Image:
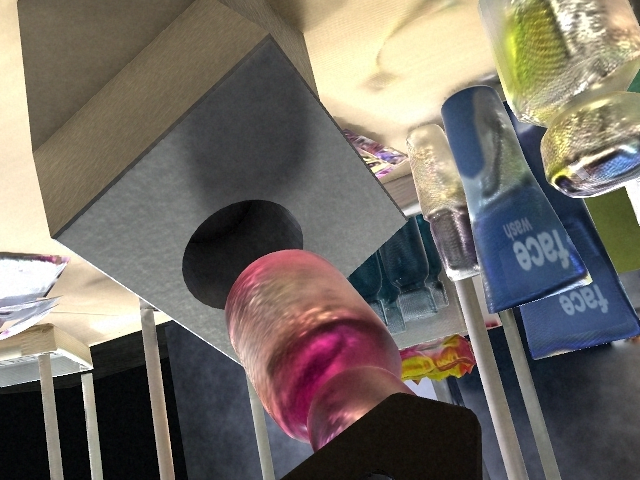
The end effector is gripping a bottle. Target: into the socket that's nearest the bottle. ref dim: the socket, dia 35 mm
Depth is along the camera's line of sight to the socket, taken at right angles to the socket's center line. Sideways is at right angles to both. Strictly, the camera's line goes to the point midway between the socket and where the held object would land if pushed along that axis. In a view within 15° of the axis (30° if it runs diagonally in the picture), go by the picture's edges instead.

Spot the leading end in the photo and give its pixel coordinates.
(283, 302)
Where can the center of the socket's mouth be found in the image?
(245, 257)
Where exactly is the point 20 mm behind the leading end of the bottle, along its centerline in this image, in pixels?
(306, 337)
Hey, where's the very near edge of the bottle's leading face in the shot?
(253, 258)
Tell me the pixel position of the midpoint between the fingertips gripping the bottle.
(458, 445)
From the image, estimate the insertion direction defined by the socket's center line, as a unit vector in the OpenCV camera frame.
[-0.44, -0.49, 0.75]
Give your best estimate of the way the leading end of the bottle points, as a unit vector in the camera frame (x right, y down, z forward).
[-0.33, -0.32, 0.89]
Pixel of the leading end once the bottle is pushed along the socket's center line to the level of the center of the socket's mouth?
(262, 273)
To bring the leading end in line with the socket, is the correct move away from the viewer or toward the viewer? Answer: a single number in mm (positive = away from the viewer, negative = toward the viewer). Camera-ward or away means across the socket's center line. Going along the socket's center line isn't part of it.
-8.3
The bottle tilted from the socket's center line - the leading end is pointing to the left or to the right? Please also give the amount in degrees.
1° right
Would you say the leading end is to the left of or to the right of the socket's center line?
Right
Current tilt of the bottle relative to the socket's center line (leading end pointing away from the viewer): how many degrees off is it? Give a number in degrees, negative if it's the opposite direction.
+14
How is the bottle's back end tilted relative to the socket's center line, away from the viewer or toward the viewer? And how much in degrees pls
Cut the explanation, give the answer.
14° toward
